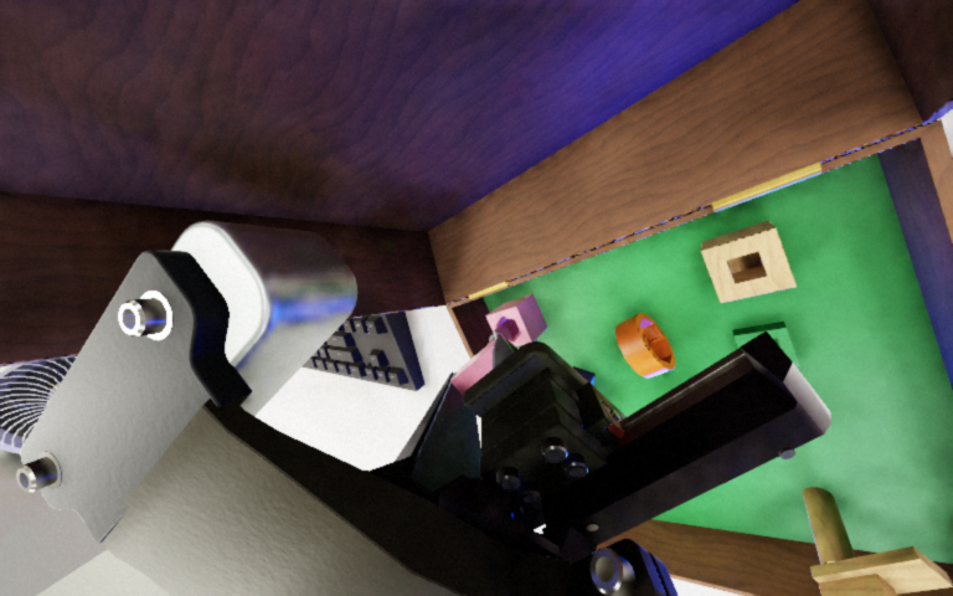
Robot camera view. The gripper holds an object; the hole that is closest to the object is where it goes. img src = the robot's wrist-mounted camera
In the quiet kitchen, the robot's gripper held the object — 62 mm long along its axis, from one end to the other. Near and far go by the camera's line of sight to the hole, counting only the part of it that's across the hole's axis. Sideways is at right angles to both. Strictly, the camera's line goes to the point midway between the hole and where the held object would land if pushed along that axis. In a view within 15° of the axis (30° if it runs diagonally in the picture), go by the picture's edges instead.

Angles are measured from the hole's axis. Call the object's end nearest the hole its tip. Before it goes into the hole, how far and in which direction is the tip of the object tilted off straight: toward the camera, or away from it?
20° away from the camera

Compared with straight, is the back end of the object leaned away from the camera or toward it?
Toward the camera

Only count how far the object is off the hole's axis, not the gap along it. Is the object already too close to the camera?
No

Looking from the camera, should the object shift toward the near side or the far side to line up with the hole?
Near side
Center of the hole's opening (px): [508, 329]
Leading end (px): [502, 334]
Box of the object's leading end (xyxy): [493, 326, 510, 342]
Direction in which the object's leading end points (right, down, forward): [0.26, -0.20, 0.95]
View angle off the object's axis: 20 deg
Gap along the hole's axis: 3 mm
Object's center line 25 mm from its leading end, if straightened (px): [481, 351]
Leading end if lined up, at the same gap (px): [506, 331]
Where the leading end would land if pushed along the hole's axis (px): [504, 332]
